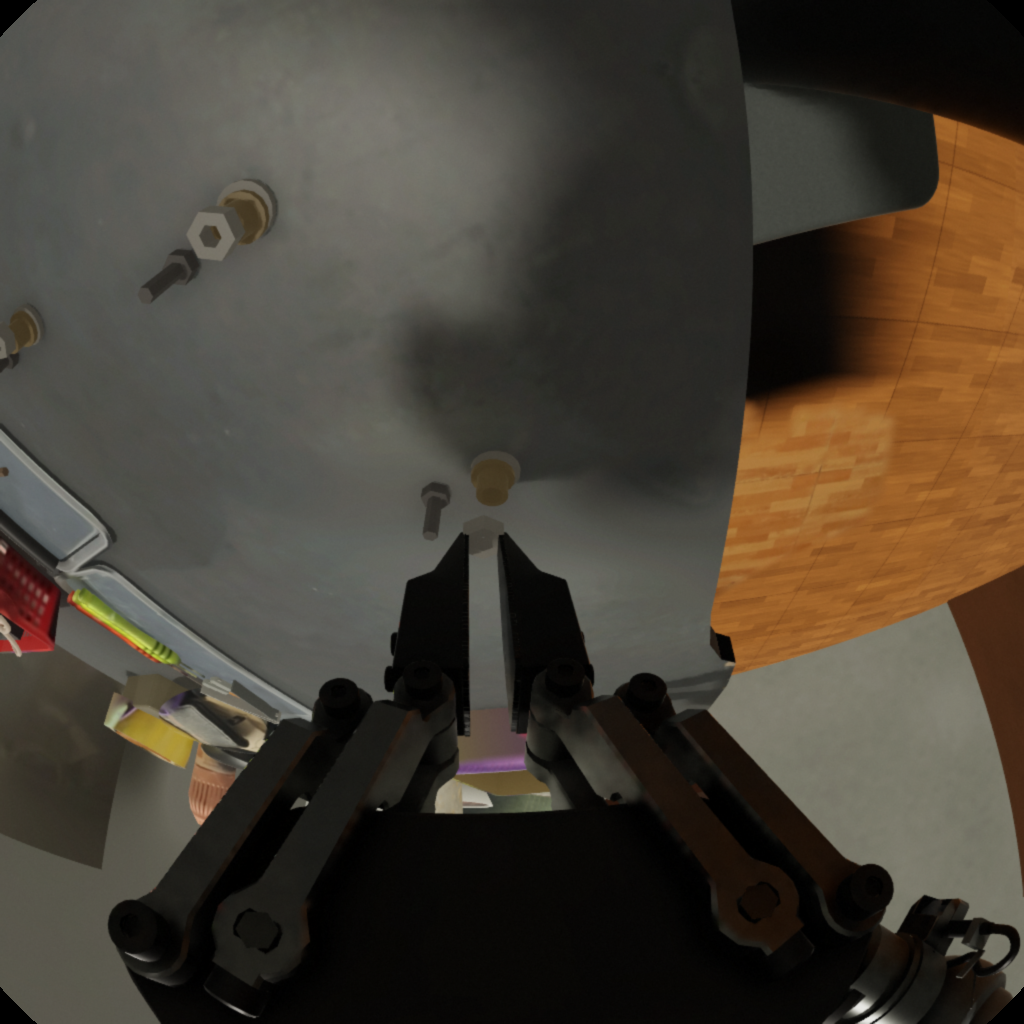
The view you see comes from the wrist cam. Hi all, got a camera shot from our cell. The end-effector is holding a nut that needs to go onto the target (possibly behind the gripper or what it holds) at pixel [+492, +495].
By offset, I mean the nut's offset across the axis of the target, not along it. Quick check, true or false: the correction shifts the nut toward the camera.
False

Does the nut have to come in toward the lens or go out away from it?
out

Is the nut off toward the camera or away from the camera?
toward the camera

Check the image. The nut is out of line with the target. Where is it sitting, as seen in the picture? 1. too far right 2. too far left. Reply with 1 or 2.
2

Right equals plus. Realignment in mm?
2.1 mm

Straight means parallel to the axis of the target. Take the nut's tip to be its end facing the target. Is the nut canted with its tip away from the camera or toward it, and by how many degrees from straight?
Tip away from the camera, 4°

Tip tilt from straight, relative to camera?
4° away from the camera.

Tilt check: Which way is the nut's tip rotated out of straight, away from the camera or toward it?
The tip is rotated 4° away from the camera.

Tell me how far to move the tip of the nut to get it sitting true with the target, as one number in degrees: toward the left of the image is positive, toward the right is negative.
-3°

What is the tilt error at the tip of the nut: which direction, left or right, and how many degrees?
Left, 3°

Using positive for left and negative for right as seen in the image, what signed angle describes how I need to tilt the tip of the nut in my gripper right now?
-3°
